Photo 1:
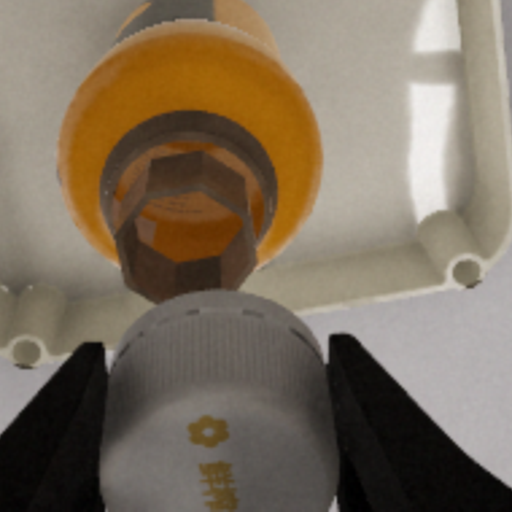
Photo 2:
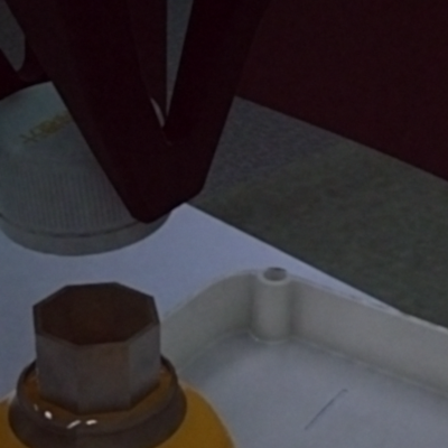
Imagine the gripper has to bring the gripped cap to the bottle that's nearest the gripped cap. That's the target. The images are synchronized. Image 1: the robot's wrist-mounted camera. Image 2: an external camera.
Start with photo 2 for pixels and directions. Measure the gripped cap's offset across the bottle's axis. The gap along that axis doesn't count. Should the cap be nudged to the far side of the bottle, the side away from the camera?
Yes

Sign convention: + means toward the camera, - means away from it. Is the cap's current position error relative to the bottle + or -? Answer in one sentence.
The error is +.

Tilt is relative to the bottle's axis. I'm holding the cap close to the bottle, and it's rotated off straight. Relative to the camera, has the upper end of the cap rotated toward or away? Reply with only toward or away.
toward

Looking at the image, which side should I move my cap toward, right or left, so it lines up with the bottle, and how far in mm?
Right, 0.9 mm

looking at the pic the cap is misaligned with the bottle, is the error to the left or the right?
to the left

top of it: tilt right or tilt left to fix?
right

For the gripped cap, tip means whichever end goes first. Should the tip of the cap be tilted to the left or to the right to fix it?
The tip should be tilted to the left.

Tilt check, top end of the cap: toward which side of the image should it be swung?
Right
